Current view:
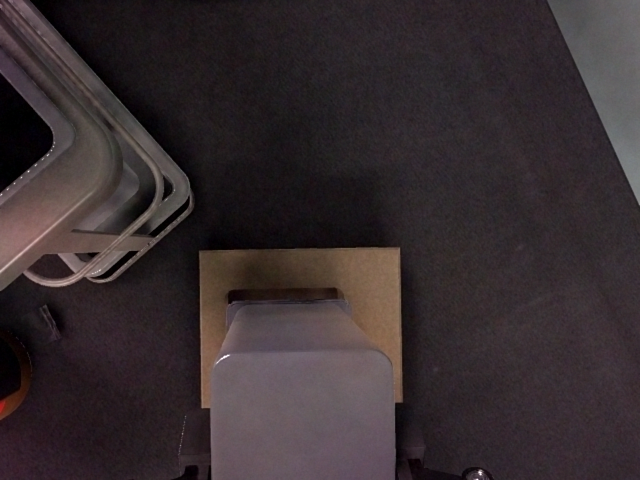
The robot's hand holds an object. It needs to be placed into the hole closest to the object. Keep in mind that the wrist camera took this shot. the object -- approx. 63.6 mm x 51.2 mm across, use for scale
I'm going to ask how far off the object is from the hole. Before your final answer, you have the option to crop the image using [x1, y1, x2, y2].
[190, 190, 480, 480]
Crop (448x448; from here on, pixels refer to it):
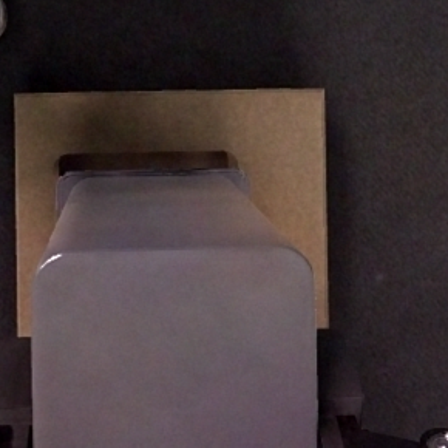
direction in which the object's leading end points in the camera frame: [-0.07, 0.01, 1.00]
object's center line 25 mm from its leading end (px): (157, 308)
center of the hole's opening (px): (147, 266)
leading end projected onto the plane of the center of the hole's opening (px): (152, 274)
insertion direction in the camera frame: [-0.08, 0.01, 1.00]
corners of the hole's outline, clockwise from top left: (52, 154), (238, 150), (241, 377), (56, 384)
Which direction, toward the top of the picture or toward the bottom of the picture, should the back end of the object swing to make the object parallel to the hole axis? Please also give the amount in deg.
0°
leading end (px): (154, 288)
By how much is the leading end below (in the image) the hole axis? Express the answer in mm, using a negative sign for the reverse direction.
2
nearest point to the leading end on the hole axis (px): (150, 280)
